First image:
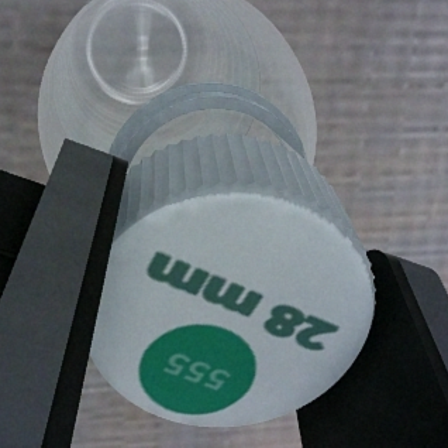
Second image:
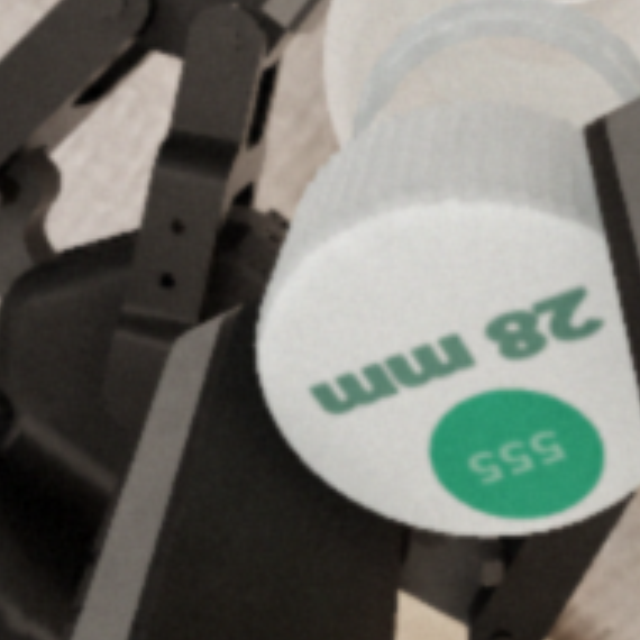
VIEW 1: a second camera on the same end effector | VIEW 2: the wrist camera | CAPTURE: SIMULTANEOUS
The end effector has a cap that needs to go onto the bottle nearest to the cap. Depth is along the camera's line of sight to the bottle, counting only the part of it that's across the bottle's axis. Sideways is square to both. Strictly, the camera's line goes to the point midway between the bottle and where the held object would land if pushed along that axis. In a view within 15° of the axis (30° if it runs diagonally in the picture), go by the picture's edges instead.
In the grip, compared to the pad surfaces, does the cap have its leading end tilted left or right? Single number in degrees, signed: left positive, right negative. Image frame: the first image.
0

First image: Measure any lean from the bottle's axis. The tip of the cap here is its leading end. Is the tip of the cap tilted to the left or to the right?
The tip is tilted to the right.

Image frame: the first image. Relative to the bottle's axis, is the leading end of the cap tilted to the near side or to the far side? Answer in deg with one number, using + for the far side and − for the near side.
-5

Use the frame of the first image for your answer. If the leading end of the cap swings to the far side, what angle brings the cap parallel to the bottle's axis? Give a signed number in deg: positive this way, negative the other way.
5

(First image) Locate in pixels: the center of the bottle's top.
(227, 228)

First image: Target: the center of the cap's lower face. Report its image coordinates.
(218, 253)

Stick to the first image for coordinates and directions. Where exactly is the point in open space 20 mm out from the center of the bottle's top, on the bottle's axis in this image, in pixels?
(267, 304)

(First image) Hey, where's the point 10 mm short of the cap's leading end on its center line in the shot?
(227, 304)

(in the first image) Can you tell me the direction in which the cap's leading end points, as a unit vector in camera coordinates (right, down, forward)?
[-0.04, -0.44, 0.89]

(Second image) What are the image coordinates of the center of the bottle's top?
(492, 220)

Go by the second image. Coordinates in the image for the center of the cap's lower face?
(480, 272)

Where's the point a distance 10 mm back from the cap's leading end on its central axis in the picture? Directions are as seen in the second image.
(472, 355)

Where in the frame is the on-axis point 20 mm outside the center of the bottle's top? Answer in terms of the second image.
(458, 344)

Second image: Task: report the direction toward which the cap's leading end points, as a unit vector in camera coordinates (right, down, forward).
[0.08, -0.44, 0.89]

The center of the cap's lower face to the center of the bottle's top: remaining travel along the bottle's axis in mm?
5.2 mm

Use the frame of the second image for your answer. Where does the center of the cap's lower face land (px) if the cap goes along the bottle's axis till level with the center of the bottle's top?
(487, 244)

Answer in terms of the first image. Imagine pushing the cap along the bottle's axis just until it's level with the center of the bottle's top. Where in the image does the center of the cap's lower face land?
(211, 237)

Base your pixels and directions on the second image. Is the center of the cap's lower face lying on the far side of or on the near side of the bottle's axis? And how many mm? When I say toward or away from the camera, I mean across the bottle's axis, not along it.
2.3 mm to the far side
